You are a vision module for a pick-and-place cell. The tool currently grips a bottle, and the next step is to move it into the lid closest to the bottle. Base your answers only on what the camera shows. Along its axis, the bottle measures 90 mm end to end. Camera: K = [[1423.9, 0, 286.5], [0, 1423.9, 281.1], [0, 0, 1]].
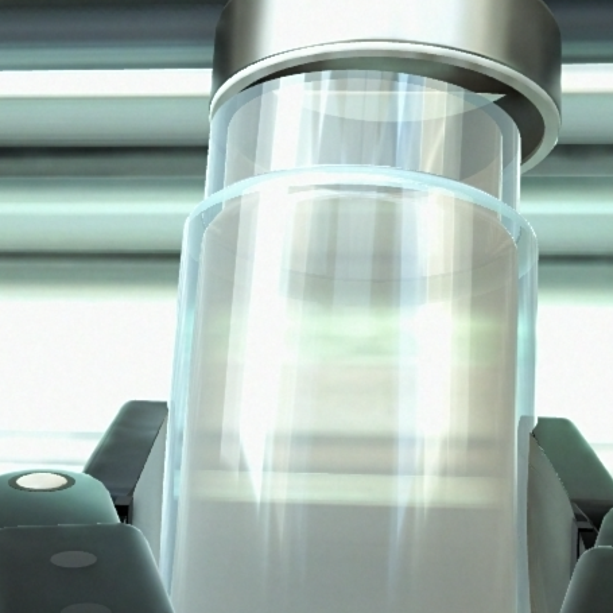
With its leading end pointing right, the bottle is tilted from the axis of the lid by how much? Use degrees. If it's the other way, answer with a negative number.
0

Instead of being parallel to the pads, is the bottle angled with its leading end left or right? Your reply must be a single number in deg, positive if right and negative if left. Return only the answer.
1

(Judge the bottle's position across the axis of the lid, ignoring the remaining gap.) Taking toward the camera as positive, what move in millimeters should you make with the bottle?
-2.1 mm

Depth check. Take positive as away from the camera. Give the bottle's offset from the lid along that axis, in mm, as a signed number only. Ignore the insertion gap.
-2.1

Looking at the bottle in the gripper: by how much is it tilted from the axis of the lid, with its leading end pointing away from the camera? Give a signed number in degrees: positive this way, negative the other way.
0
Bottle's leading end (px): x=364, y=140
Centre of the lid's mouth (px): x=383, y=131
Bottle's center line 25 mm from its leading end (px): x=355, y=331
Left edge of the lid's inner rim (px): x=223, y=126
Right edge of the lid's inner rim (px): x=544, y=137
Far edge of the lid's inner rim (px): x=379, y=194
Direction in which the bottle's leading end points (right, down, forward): [0.06, -0.94, 0.33]
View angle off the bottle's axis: 65°
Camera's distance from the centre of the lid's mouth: 18.2 cm
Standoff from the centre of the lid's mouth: 2.2 mm
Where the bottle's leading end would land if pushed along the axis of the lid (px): x=365, y=124
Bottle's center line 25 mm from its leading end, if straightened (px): x=356, y=331
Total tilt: 0°
